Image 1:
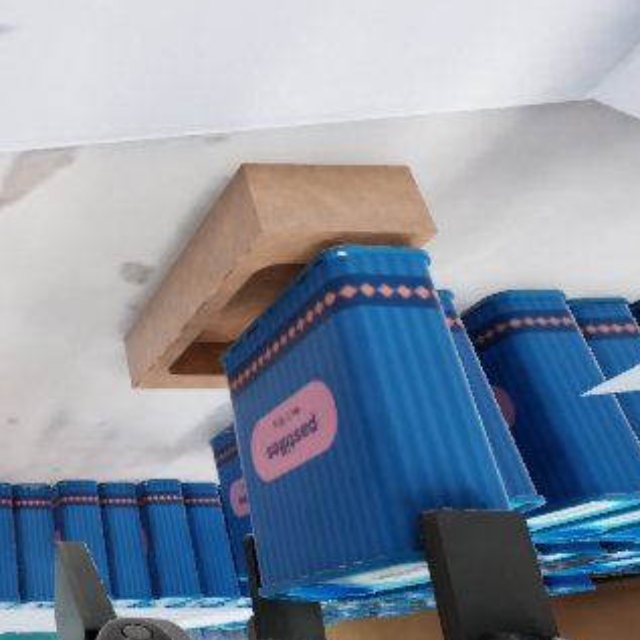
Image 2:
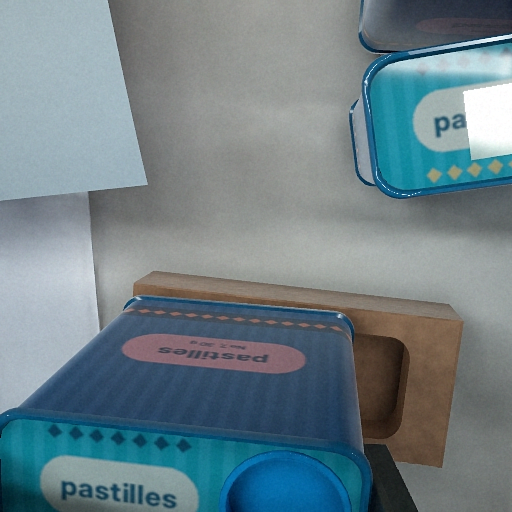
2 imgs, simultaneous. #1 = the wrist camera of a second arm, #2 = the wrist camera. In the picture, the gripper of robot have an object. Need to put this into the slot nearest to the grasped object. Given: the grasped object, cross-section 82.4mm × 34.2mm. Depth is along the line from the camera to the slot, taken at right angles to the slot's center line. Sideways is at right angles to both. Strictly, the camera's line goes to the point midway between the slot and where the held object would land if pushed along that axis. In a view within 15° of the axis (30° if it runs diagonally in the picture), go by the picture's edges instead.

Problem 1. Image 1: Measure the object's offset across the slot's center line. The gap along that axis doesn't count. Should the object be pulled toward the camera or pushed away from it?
pushed
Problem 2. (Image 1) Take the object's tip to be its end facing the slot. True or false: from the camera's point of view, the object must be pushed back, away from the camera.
True
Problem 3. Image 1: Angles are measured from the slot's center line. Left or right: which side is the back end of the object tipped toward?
Left
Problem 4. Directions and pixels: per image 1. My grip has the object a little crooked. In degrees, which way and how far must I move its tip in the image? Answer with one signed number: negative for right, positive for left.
3°
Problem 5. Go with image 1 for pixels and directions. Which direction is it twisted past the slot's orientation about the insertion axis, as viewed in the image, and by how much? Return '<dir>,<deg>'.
counterclockwise,2
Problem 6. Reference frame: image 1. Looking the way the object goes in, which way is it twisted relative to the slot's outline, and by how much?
Counterclockwise, 2°
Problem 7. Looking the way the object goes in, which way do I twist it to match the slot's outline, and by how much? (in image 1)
Clockwise, 2°
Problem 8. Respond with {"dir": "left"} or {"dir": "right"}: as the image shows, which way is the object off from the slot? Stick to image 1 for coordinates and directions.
{"dir": "right"}
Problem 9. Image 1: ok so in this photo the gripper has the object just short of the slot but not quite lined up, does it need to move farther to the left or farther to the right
farther to the left
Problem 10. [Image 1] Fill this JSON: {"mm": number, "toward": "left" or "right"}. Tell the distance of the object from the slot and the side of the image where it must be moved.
{"mm": 19, "toward": "left"}
